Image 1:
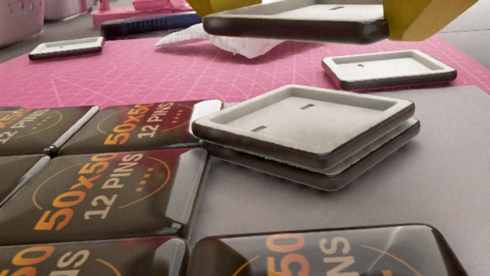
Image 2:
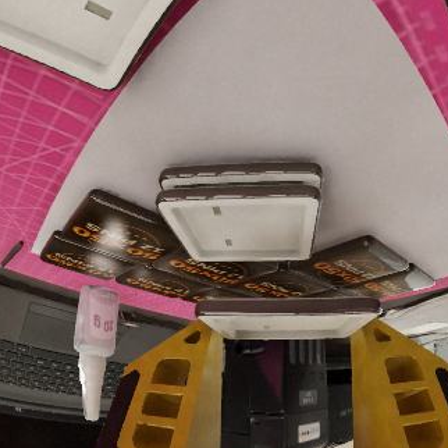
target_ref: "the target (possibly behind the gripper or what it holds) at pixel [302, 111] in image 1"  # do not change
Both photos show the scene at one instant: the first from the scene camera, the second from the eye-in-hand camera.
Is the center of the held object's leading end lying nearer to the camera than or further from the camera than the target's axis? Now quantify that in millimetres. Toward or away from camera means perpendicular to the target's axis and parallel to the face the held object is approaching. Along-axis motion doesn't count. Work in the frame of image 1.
nearer, 11.5 mm

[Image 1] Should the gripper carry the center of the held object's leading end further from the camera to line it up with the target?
yes
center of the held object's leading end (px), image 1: (335, 28)
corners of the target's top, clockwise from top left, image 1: (184, 122), (289, 81), (421, 100), (324, 157)
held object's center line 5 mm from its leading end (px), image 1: (334, 8)
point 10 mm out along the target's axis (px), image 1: (301, 78)
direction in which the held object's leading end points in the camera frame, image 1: [0.09, 0.93, 0.35]
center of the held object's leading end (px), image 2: (287, 311)
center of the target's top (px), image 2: (244, 236)
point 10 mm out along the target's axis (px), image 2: (243, 263)
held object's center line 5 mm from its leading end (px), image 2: (287, 326)
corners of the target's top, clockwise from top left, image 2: (149, 201), (324, 195), (311, 261), (192, 262)
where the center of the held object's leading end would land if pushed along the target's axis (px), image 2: (286, 240)
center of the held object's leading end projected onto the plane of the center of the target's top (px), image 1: (337, 122)

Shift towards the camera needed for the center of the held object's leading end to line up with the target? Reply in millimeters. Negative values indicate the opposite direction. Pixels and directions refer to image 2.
2.7

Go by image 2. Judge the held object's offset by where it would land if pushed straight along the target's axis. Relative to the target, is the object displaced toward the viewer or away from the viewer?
Away from the viewer

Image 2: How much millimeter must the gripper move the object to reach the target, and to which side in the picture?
14.8 mm to the left

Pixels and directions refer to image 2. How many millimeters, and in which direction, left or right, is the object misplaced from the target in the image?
14.8 mm, right
